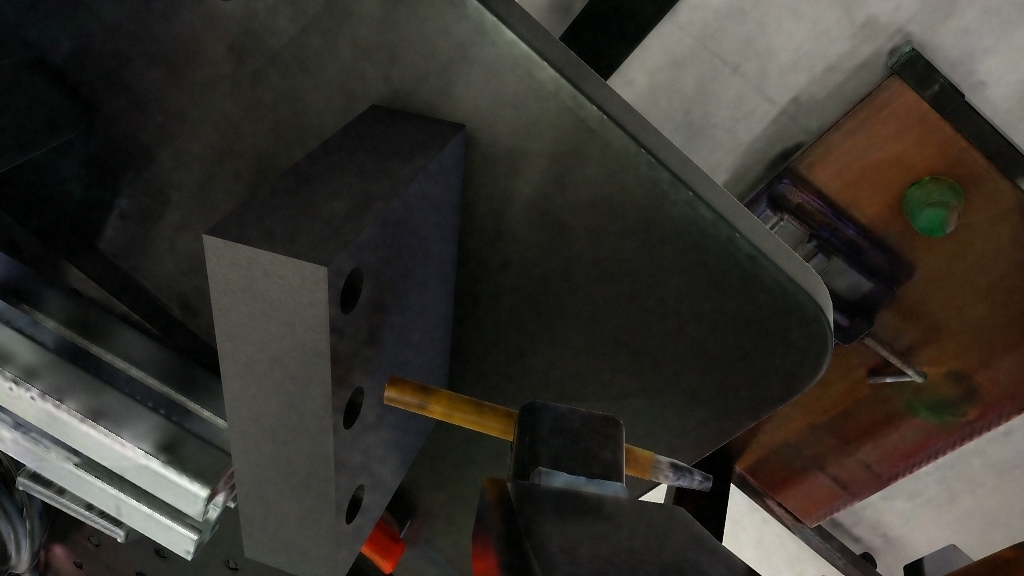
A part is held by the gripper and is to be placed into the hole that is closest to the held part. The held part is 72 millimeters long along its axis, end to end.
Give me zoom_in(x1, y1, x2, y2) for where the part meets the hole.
zoom_in(300, 300, 520, 520)
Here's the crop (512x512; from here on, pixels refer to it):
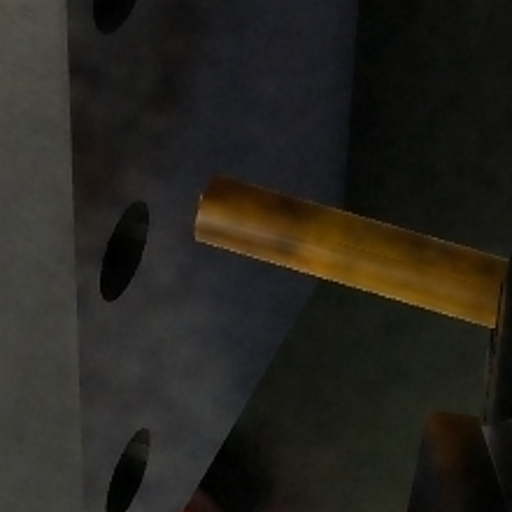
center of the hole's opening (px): (125, 251)
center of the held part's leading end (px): (196, 204)
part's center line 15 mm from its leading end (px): (349, 249)
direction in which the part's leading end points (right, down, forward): [-0.96, -0.27, 0.08]
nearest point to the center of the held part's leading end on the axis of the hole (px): (186, 270)
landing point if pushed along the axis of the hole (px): (134, 185)
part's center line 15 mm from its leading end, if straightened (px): (346, 248)
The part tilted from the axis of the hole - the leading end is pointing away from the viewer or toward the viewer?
toward
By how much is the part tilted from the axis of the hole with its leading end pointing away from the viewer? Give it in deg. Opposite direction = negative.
-7
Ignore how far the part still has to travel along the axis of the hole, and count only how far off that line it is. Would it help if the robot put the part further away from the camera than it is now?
Yes
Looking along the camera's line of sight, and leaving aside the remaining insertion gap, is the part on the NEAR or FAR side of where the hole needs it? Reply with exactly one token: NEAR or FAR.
NEAR
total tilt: 7°
